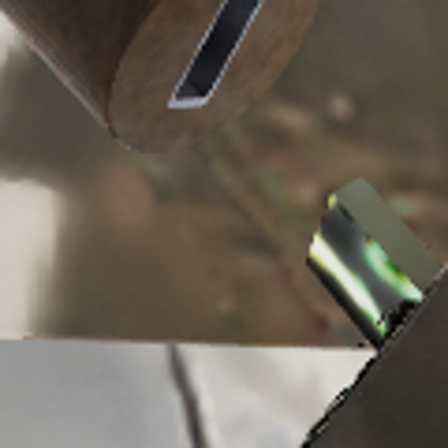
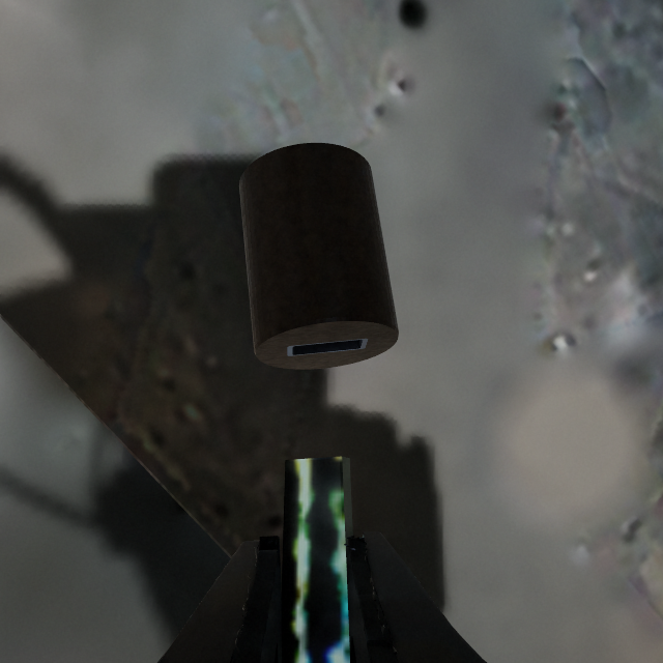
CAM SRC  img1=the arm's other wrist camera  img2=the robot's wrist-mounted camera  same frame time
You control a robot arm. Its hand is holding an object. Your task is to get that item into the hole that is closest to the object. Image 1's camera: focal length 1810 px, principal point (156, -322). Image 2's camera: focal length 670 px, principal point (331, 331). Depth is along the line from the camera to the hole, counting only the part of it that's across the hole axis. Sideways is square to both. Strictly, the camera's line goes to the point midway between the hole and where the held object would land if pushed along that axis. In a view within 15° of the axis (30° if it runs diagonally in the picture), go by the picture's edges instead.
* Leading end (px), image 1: (332, 219)
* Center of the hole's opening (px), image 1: (218, 46)
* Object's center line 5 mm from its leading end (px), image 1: (373, 266)
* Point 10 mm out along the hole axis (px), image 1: (292, 120)
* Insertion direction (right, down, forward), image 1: [-0.60, -0.49, 0.64]
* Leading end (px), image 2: (317, 458)
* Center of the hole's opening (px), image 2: (327, 347)
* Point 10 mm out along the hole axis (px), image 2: (334, 406)
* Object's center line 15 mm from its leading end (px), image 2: (318, 562)
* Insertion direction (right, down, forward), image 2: [-0.12, -0.93, 0.34]
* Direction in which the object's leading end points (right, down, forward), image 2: [-0.01, -0.96, 0.29]
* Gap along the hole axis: 1.78 cm
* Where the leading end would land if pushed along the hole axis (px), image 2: (304, 349)
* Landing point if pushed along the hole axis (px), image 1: (198, 81)
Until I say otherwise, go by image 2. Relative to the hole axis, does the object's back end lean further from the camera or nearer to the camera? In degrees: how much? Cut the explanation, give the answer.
3° further
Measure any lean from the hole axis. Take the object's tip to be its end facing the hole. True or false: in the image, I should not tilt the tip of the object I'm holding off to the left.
False
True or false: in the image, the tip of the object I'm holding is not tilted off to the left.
True
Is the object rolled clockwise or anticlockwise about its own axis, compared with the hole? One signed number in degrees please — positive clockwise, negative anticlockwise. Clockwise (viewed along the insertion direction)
-26
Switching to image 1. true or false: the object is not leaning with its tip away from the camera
true
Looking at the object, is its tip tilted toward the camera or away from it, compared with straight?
toward
